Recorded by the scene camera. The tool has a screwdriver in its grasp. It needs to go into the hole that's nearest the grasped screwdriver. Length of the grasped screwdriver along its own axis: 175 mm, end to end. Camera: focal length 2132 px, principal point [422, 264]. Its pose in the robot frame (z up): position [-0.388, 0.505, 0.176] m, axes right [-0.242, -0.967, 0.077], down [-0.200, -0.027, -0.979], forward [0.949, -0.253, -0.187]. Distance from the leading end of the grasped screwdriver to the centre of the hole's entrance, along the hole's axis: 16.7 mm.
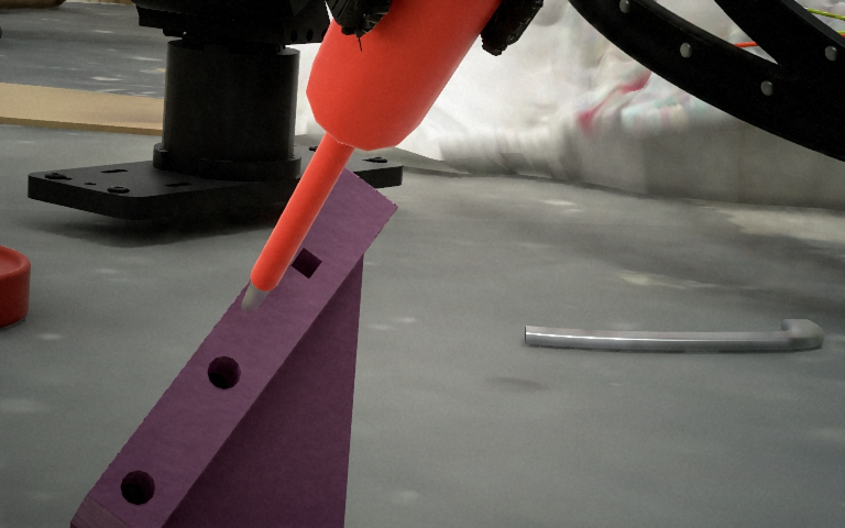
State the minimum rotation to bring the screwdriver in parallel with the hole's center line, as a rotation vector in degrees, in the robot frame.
[-1, -9, -3]
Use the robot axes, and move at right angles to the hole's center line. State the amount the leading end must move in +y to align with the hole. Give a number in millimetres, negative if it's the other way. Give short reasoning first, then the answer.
Move right ≈ -2.1 mm, along [-0.02, -1.00, -0.04]
Move down in the image ≈ 10.4 mm, along [-0.46, 0.05, -0.89]
y: -2.1 × -1.0 + 10.4 × 0.05 = 2.6 mm
Answer: 2.6
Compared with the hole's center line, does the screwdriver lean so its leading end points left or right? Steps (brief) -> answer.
Leading end at [248, 306]
50 mm back along its center line: [308, 198]
If it were straight, that would be at [295, 237]
The difference has a component of 12.8 px right
At about 5.25 px/mm, that's 12.8 / 5.25 = 2.4 mm
Its back end leans asin(2.4 / 50) = 3° that way, so its leading end points left
Answer: Left
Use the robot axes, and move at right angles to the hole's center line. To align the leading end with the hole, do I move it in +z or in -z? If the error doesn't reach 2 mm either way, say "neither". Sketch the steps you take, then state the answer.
Move right ≈ -2.1 mm, along [-0.02, -1.00, -0.04]
Move down in the image ≈ 10.4 mm, along [-0.46, 0.05, -0.89]
z: -2.1 × -0.04 + 10.4 × -0.89 = -9.2 mm
Answer: -z
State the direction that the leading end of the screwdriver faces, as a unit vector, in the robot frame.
[0.80, 0.06, -0.60]
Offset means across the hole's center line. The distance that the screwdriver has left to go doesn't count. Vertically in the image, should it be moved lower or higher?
Lower
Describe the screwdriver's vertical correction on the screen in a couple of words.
Move it down
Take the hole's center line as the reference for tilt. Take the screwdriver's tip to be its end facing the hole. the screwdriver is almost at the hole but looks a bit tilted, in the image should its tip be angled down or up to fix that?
its tip should be angled up.
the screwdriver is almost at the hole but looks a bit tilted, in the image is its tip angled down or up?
its tip is angled down.
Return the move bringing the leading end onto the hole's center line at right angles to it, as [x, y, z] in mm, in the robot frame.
[-4.7, 2.6, -9.1]
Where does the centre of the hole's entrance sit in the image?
[224, 372]
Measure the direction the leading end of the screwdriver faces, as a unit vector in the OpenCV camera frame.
[-0.29, 0.43, 0.86]
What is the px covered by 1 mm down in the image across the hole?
4.5
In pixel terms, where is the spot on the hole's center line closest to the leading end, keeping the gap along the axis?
[237, 354]
